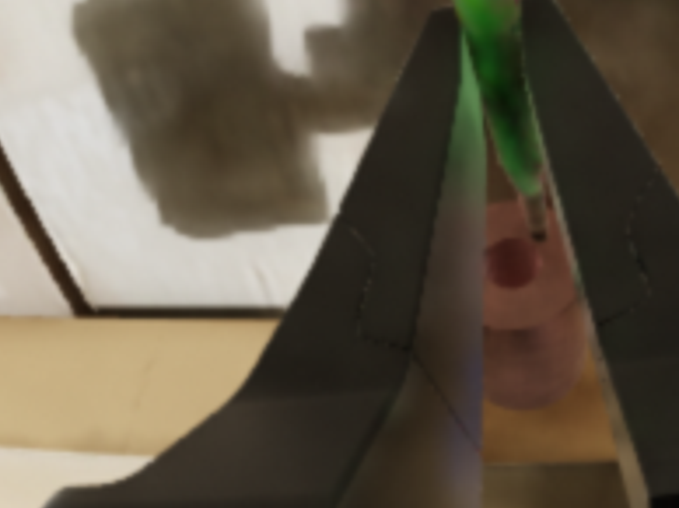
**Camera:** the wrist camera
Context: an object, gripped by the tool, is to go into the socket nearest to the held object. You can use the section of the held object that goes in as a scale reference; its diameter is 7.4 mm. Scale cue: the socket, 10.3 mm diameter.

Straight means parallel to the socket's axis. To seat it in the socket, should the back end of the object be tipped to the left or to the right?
right
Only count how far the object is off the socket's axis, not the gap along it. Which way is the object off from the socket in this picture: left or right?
right
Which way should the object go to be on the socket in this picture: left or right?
left
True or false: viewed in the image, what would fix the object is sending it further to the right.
False
